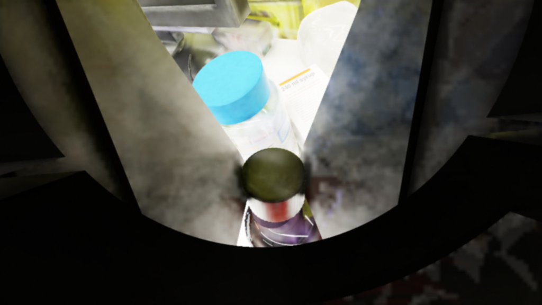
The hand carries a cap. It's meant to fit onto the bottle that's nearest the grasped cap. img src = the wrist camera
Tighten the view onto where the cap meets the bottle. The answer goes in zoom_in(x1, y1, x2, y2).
zoom_in(230, 150, 330, 250)
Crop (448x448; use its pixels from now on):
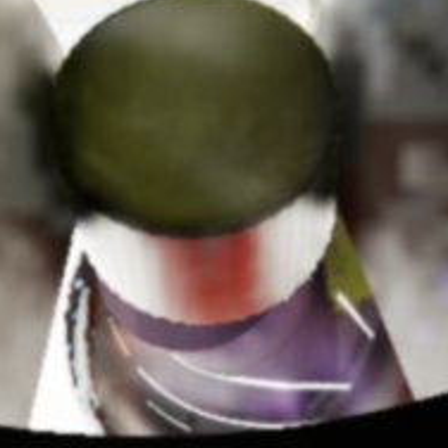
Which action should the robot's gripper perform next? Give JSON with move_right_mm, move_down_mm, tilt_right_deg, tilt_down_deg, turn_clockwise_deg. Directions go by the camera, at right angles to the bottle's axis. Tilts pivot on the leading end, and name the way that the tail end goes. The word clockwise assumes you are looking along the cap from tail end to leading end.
{"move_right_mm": -3.4, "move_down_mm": 2.9, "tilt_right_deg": -12, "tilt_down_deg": 8, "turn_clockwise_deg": 0}
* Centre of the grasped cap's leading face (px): (204, 201)
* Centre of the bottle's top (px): (190, 248)
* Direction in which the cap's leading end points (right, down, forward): [0.07, 0.62, 0.79]
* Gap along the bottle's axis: 0.0067 m
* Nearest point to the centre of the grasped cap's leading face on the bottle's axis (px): (174, 230)
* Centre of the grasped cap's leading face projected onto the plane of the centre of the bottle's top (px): (220, 219)
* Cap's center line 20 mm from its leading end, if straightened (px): (148, 130)
